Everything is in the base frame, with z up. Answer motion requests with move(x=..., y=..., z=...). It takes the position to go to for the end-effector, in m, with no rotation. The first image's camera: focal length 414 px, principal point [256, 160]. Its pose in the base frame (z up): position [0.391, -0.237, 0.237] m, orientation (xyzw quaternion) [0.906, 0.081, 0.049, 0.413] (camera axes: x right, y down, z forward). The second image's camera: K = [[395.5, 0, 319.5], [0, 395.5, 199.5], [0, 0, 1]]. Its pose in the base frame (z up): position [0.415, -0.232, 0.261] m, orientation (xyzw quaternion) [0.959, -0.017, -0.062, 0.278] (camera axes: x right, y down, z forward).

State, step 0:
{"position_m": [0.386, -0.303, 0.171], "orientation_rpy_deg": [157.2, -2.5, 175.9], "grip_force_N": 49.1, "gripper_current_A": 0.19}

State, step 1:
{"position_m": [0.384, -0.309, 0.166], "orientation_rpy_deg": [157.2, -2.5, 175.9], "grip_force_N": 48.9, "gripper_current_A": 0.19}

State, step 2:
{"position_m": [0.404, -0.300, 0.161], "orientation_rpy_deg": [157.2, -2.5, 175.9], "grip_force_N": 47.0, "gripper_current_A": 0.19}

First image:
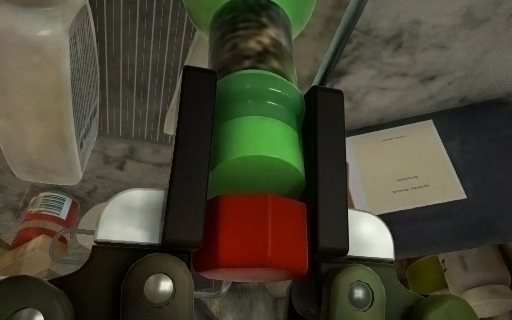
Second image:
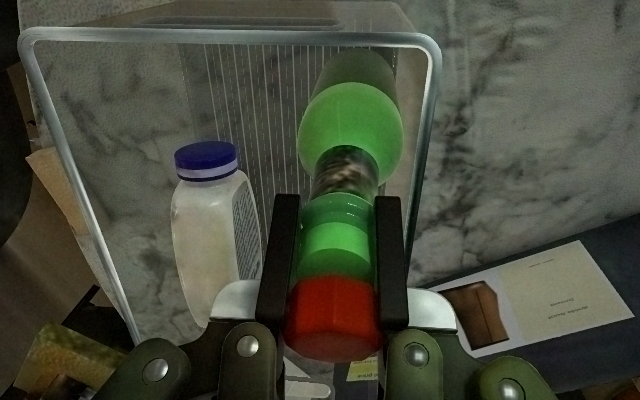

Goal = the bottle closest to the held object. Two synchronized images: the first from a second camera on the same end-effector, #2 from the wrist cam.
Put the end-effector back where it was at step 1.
move(x=0.384, y=-0.309, z=0.166)

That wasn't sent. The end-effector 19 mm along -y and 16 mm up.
move(x=0.404, y=-0.319, z=0.177)

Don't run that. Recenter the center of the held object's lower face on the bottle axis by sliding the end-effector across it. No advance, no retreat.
move(x=0.404, y=-0.297, z=0.161)

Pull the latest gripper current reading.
0.19 A
